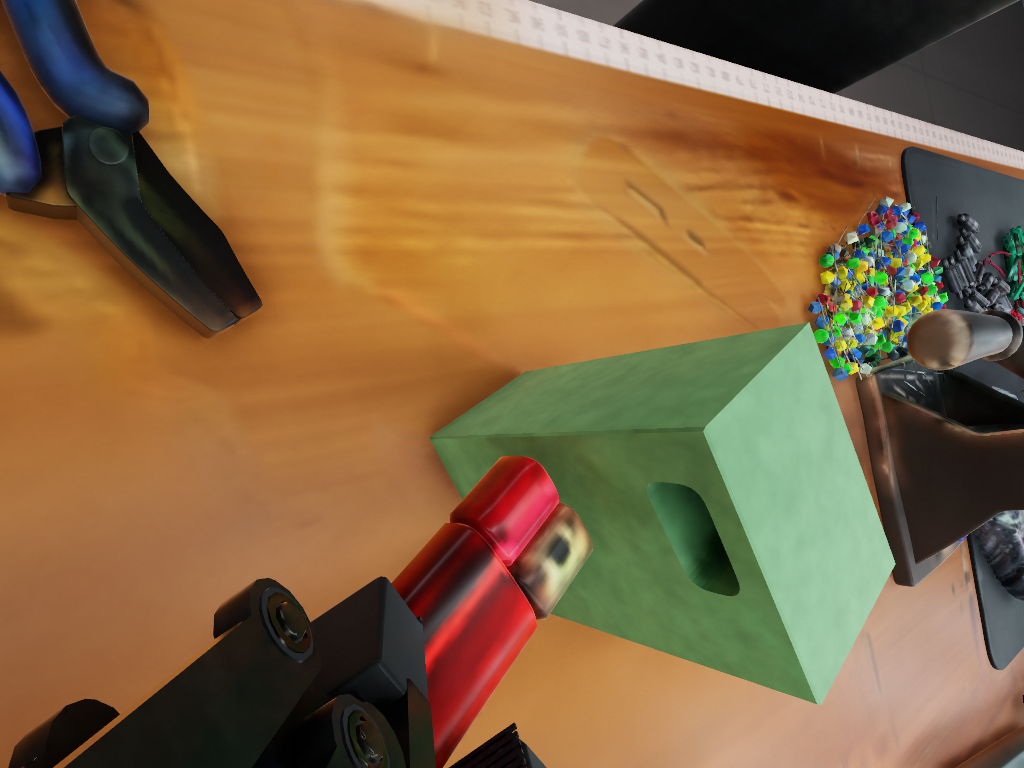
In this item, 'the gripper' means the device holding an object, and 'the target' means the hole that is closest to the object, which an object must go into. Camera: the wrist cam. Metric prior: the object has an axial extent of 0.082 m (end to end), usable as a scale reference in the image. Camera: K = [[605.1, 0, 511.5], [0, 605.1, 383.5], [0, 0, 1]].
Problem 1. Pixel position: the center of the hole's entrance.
(693, 539)
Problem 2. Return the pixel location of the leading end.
(551, 499)
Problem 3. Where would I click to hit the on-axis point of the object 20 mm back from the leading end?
(479, 593)
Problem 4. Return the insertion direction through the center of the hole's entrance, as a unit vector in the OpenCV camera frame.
[0.69, -0.47, 0.55]
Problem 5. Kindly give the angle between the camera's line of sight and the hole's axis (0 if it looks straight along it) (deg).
53.6°
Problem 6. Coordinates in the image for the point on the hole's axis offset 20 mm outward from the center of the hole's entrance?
(620, 625)
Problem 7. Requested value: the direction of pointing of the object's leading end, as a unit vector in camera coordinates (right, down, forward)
[0.57, -0.57, 0.59]
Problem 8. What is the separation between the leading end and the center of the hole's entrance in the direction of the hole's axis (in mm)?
11.6 mm
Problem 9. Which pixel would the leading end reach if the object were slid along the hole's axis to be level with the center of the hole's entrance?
(594, 460)
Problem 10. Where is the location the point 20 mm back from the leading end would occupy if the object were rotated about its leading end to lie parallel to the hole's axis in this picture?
(463, 577)
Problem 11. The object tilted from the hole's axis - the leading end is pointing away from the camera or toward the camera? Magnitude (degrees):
0.0°
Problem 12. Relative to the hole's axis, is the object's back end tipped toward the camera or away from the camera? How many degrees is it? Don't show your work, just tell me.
0.0°
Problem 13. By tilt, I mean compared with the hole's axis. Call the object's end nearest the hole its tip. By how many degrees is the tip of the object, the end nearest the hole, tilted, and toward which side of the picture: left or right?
9.1° to the left
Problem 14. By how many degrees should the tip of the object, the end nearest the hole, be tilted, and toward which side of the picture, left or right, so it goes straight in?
9.1° to the right
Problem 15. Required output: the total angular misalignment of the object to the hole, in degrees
9.1°
